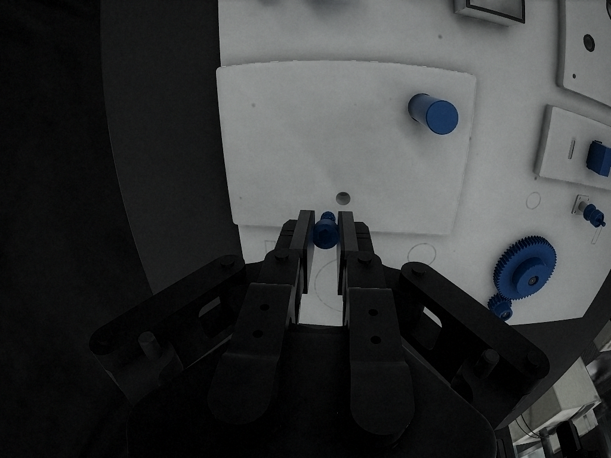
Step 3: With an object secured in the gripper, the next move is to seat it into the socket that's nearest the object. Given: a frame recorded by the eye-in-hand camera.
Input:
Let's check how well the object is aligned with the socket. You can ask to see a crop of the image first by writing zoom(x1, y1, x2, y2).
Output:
zoom(290, 150, 390, 250)
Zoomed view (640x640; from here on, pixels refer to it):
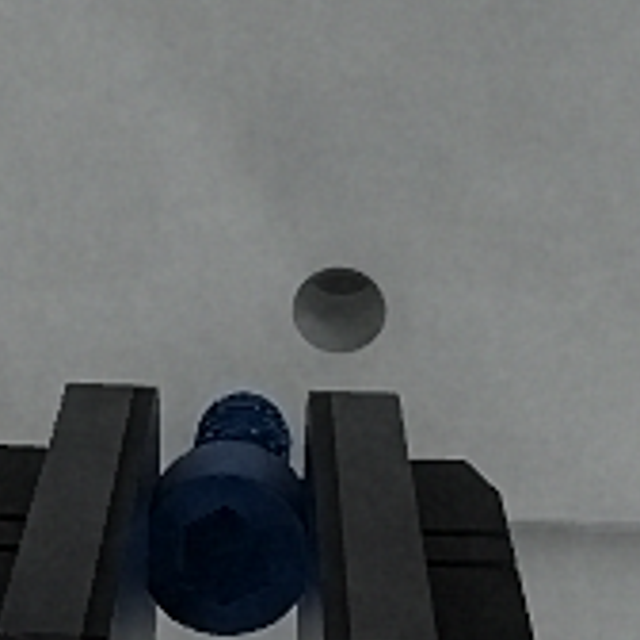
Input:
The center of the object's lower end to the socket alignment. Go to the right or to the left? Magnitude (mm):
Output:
Right, 8 mm
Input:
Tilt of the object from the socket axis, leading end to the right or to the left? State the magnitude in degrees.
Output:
0°
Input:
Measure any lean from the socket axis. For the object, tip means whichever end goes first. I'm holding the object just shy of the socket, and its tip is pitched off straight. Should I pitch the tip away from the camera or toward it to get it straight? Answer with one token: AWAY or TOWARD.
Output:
TOWARD
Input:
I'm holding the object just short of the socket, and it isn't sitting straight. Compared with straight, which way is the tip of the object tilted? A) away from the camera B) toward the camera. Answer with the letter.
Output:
A
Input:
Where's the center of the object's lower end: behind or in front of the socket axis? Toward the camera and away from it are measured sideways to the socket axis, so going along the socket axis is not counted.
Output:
Behind
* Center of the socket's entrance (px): [339, 311]
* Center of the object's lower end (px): [244, 437]
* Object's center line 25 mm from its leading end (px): [226, 541]
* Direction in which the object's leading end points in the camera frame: [0.12, -0.34, 0.93]
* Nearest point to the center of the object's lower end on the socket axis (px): [334, 429]
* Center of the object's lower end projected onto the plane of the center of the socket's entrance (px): [259, 319]
